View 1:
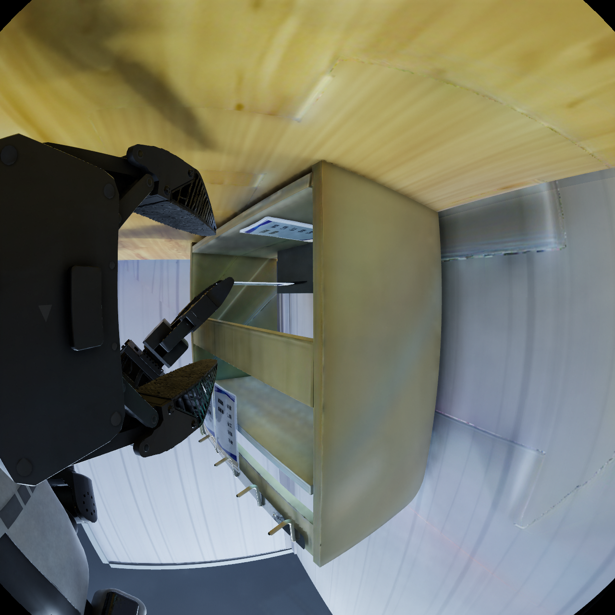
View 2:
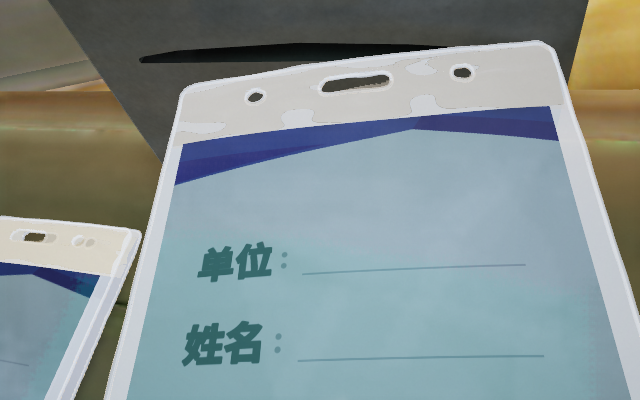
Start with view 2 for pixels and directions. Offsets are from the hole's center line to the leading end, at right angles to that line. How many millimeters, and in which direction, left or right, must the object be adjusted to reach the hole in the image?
13.8 mm, left

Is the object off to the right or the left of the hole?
It's off to the right.

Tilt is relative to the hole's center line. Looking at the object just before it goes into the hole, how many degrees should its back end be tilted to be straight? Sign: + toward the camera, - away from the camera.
-3°

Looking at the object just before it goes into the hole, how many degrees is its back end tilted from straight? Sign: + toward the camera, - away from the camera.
+3°

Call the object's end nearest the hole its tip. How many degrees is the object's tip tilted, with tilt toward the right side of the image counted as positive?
-9°

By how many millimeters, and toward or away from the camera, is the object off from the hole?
8.2 mm toward the camera.
